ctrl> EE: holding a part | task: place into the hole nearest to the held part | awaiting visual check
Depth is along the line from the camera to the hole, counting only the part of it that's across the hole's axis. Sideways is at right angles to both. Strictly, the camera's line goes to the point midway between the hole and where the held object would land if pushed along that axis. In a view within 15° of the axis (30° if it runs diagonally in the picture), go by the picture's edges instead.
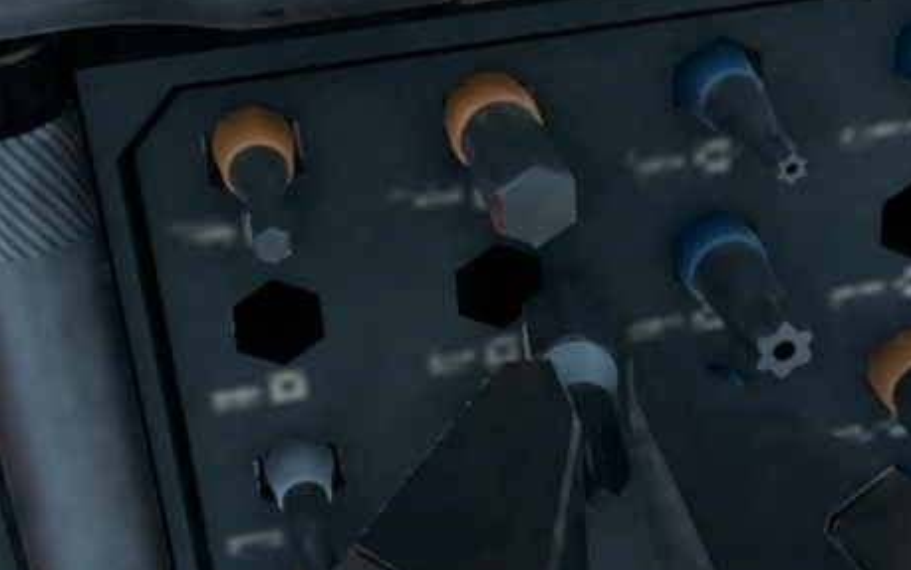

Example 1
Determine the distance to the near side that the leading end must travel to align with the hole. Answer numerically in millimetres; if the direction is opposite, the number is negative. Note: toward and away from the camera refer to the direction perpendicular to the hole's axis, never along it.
3.4
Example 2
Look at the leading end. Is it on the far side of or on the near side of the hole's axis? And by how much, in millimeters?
far side, 3.4 mm
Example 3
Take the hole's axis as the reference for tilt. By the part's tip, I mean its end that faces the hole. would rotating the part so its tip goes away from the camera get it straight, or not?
no
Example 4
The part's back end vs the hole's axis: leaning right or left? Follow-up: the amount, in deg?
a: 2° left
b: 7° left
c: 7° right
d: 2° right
b
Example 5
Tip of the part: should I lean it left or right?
Left.
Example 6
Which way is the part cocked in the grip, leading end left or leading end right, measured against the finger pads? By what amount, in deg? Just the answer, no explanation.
left, 1°
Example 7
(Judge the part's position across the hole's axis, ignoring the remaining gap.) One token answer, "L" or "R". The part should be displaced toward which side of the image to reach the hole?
L
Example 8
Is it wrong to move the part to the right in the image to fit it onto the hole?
Yes
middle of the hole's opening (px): (500, 286)
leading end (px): (562, 318)
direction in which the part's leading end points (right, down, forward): [0.00, -0.37, 0.93]
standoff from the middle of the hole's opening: 2.7 mm
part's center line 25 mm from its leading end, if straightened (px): (662, 523)
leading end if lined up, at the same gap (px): (508, 304)
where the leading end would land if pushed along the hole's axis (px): (553, 300)
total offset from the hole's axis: 4.8 mm
